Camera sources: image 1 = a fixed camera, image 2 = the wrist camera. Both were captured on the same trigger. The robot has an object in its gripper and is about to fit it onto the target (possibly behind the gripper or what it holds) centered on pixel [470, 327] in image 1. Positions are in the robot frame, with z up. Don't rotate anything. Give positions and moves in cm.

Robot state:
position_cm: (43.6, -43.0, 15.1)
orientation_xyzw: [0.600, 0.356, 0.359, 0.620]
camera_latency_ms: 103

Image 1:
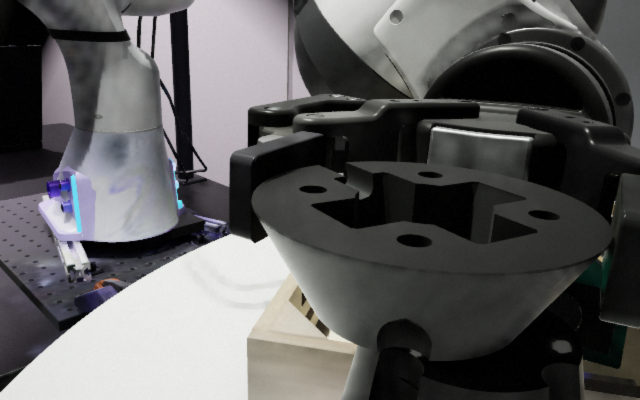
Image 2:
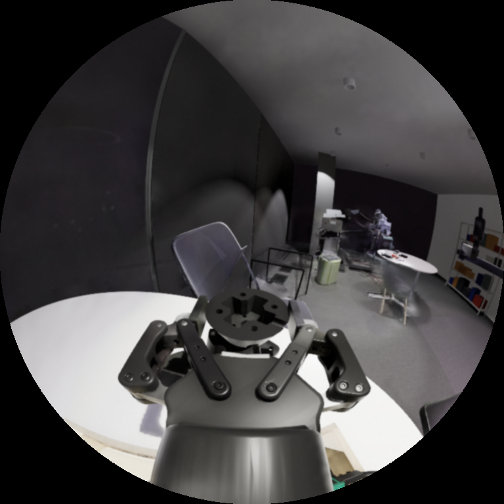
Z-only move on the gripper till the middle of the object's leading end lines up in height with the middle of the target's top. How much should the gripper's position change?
(0.0, 0.0, -0.4)
